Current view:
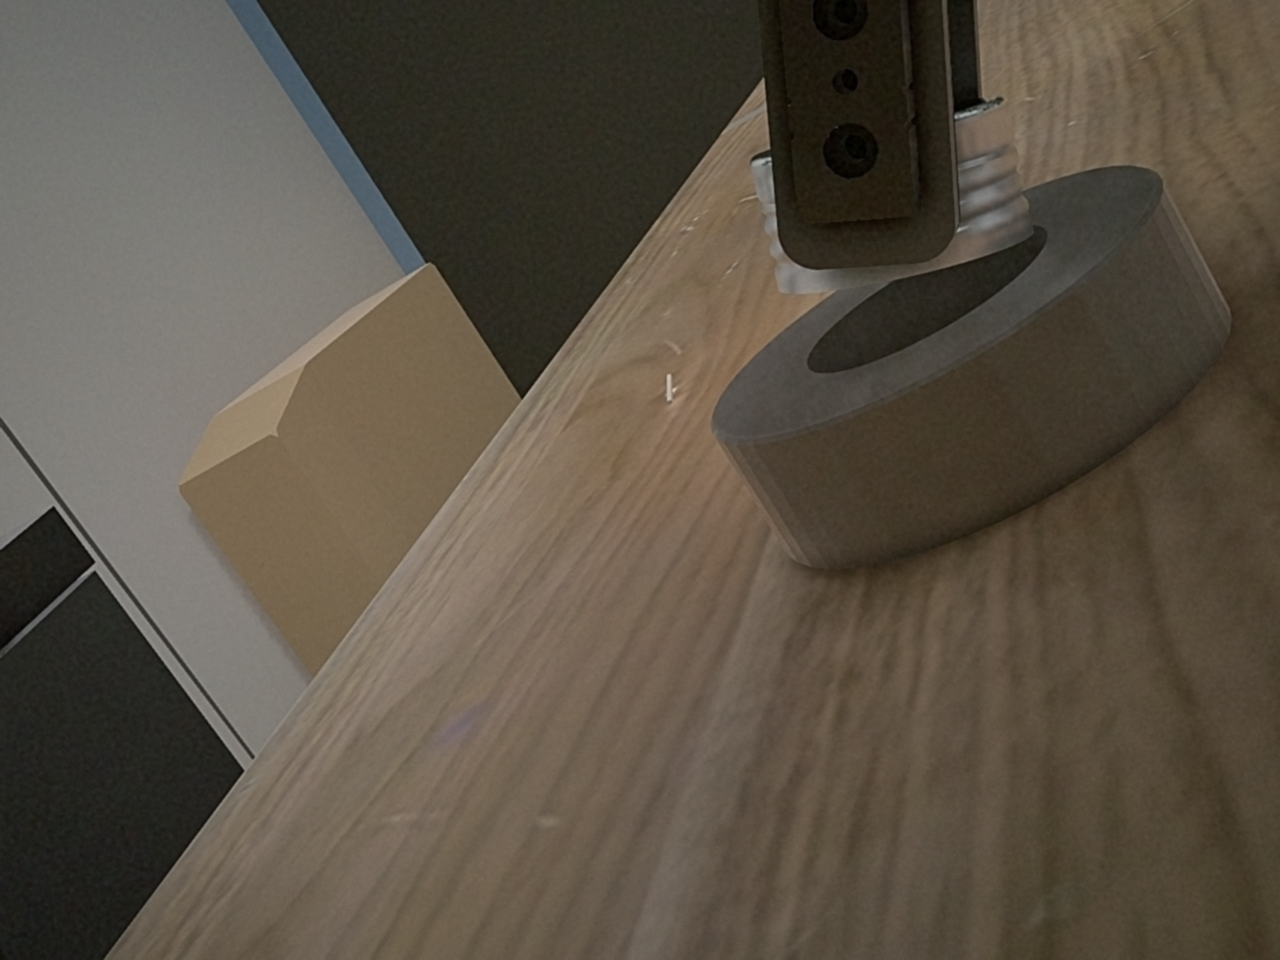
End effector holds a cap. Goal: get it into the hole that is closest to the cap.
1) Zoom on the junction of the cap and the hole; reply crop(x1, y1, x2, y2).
crop(660, 70, 1130, 540)
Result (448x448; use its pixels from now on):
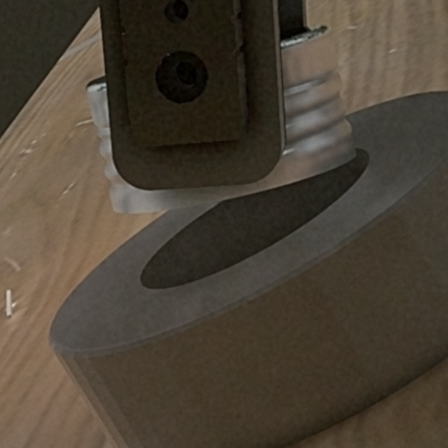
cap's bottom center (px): [233, 181]
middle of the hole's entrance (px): [252, 217]
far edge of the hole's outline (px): [237, 192]
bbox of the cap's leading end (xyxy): [113, 150, 355, 213]
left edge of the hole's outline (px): [140, 281]
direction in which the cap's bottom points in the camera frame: [0.24, 0.95, 0.21]
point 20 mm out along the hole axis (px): [183, 98]
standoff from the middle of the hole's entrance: 6.1 mm
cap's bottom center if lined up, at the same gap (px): [231, 181]
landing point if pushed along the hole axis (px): [253, 217]

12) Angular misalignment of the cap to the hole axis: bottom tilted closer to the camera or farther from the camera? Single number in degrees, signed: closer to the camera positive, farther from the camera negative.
5

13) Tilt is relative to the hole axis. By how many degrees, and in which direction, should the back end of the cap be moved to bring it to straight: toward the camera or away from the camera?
5°, toward the camera

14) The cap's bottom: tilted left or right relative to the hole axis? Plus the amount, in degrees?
left, 17°

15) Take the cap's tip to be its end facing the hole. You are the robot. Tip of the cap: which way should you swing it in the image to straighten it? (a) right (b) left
a
